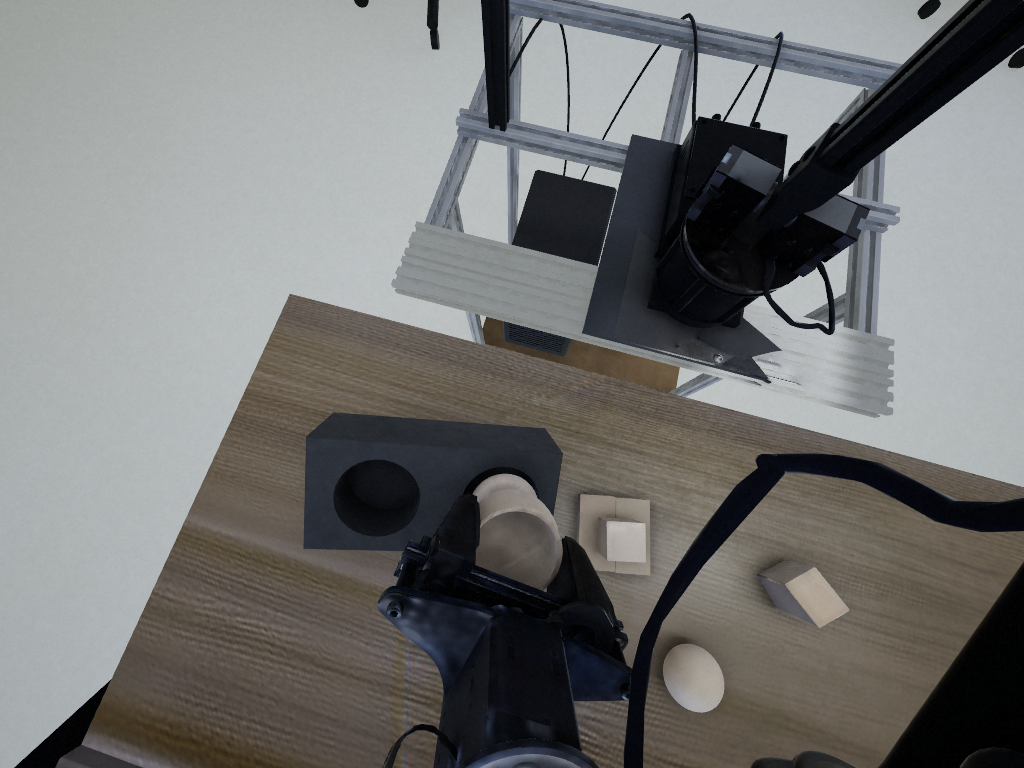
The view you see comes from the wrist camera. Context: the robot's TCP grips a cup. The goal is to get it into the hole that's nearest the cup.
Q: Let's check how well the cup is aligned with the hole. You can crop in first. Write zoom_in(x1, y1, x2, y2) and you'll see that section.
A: zoom_in(400, 420, 640, 660)
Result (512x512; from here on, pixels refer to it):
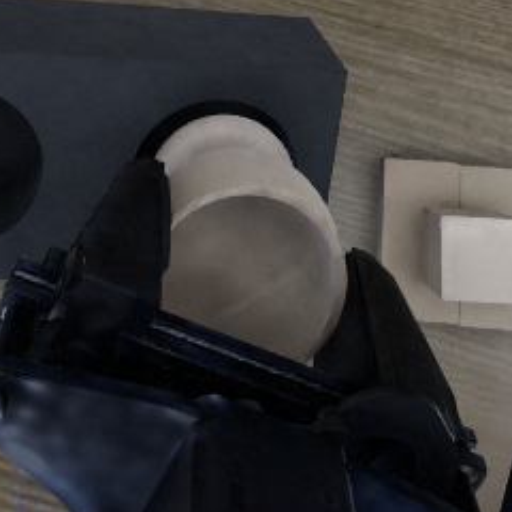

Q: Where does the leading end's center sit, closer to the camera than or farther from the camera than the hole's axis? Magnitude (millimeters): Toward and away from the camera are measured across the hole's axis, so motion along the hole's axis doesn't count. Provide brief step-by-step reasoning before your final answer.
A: Leading end at [221, 185], hole at [215, 179]
Gap along the axis ≈ 13.6 mm
Pushed straight in, it lands at [216, 162]
Its miss has a component of 16.3 px closer to the camera
Scale that way ≈ 2.95 px/mm
Offset = 16.3 / 2.95 = 5.5 mm
Answer: Closer, 5.5 mm

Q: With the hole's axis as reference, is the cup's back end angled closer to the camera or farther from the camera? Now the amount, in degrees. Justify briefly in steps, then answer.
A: If it were straight, the cup would be seen about 30° from end-on
It's seen about 23° from end-on
Its back end leans 30 - 23 = 7° closer to the camera, so its leading end points farther from the camera
Answer: Closer, 7 degrees

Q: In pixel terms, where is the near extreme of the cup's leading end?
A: [205, 115]

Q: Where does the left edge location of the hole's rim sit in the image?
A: [131, 201]

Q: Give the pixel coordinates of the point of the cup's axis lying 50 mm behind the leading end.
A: [239, 271]

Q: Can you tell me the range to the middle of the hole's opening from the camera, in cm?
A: 26.5 cm

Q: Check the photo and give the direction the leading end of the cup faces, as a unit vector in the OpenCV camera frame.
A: [-0.11, -0.08, 0.99]
